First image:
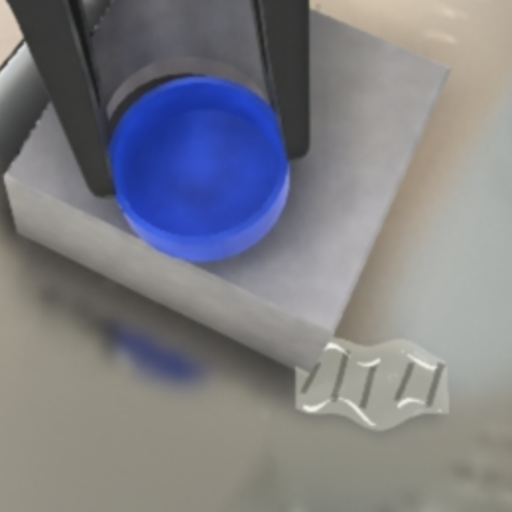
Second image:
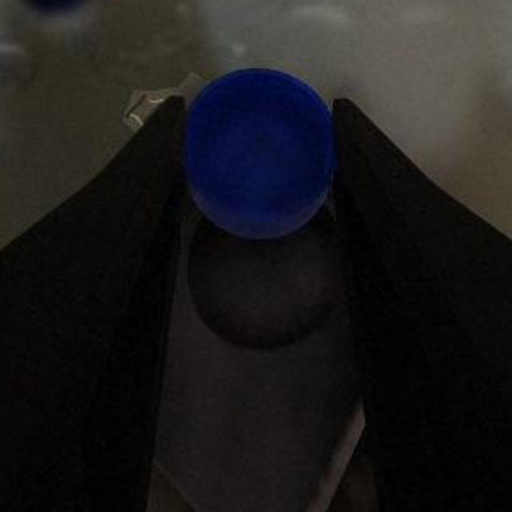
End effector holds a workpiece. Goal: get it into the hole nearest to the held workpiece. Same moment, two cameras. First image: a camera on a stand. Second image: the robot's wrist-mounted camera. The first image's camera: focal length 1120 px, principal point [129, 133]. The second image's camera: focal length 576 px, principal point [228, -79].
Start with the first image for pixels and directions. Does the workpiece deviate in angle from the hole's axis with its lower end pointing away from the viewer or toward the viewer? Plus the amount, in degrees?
2 deg away
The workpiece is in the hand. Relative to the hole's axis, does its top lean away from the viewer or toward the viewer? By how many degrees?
2 deg toward
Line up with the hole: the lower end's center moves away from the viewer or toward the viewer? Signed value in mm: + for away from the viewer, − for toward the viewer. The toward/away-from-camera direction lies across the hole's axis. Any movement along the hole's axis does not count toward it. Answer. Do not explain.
13
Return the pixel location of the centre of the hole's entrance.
[190, 133]
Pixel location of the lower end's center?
[203, 182]
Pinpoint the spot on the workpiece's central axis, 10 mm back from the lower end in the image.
[197, 159]
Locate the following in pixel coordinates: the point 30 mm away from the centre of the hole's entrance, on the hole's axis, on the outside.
[199, 50]
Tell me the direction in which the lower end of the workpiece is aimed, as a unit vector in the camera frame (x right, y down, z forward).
[0.15, 0.41, 0.90]
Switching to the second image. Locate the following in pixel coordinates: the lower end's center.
[257, 162]
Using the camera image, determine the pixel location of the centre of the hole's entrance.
[261, 248]
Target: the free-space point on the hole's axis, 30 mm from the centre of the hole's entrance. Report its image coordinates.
[236, 181]
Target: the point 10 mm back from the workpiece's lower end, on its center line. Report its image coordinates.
[258, 139]
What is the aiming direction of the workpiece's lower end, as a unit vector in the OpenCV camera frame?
[0.02, 0.73, 0.68]
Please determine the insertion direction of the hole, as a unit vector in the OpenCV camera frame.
[0.17, 0.73, 0.67]
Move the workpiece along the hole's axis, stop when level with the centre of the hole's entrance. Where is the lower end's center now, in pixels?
[262, 179]
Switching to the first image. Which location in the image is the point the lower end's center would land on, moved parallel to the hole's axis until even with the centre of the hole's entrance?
[200, 199]
